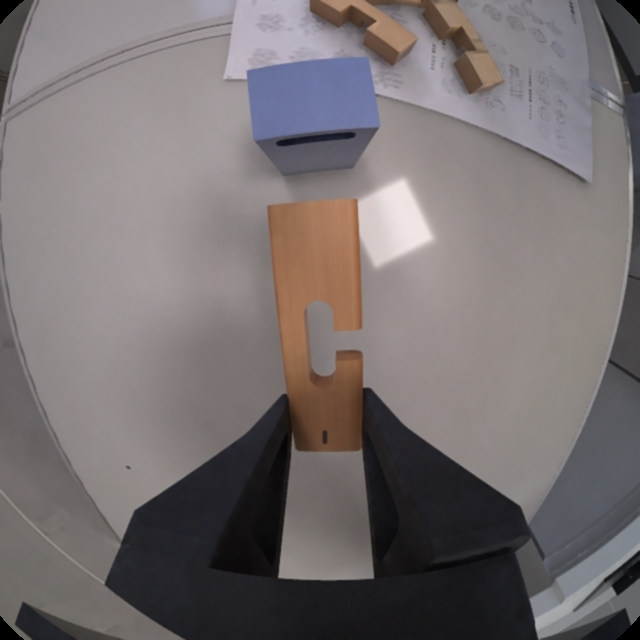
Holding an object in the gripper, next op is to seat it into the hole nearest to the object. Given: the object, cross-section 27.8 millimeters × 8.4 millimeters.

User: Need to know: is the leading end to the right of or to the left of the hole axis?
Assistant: Left

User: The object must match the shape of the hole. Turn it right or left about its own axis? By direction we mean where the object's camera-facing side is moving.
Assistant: Right

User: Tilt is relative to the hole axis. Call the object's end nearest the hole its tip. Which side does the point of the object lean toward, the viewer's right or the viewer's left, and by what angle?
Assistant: The viewer's right, 3°

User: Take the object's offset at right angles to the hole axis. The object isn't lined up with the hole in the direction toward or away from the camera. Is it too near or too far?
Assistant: Too near

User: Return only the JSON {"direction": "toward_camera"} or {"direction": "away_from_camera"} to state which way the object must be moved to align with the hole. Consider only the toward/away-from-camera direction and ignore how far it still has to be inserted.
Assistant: {"direction": "away_from_camera"}

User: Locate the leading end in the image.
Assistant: (312, 202)

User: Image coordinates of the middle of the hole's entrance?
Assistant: (315, 138)

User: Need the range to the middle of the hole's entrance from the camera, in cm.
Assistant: 11.3 cm

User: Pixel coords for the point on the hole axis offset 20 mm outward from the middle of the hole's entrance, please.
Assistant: (322, 191)

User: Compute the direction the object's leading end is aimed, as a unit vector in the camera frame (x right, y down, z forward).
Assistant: [-0.06, -0.95, -0.31]

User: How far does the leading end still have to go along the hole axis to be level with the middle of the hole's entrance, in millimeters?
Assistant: 25 mm

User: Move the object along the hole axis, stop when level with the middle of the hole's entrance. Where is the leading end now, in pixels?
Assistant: (302, 128)

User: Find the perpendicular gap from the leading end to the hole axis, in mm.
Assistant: 15
